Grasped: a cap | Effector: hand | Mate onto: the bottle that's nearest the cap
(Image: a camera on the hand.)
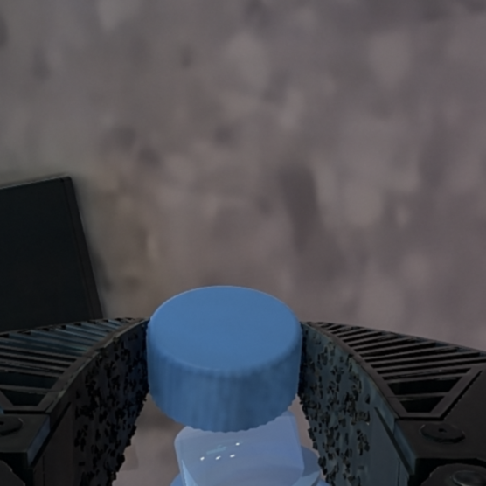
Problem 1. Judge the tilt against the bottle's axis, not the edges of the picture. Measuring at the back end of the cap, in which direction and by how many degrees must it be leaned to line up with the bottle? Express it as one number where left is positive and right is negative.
+9.9°

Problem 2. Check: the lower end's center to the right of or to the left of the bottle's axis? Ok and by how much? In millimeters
0 mm

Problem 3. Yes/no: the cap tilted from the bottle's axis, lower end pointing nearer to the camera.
No

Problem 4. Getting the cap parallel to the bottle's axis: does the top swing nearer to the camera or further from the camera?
Further

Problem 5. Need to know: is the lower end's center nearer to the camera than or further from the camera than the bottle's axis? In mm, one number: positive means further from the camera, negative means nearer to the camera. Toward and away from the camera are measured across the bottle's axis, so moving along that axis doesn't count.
+1

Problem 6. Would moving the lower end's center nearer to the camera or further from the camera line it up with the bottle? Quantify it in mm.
1 mm nearer
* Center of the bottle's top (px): [235, 429]
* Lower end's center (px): [223, 380]
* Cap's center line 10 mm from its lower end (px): [224, 340]
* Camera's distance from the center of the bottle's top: 15.2 cm
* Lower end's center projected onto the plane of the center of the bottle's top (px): [233, 428]
